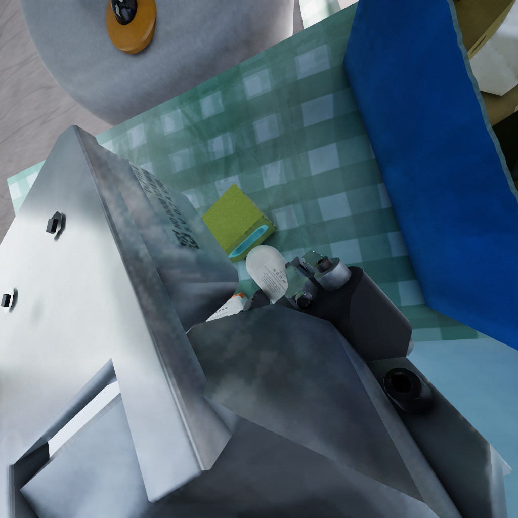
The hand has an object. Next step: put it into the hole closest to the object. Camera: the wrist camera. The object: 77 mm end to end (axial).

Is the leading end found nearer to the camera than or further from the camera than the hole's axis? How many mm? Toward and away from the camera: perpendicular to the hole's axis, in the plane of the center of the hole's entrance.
Unclear from this view: probably between 9.0 mm nearer and 12.0 mm further. A closer look or another angle would help.

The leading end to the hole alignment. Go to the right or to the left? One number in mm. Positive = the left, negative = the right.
-1.7

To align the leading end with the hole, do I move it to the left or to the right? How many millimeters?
1.7 mm right

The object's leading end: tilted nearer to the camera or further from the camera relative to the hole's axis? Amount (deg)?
5° further

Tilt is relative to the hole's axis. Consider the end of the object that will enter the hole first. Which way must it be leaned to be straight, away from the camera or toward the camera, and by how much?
Toward the camera, 5°
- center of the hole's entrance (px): (248, 242)
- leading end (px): (253, 249)
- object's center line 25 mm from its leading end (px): (268, 268)
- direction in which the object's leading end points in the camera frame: [-0.63, -0.76, 0.17]
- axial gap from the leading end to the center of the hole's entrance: 10.0 mm
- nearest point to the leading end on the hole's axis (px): (254, 249)
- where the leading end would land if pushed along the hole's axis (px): (247, 242)
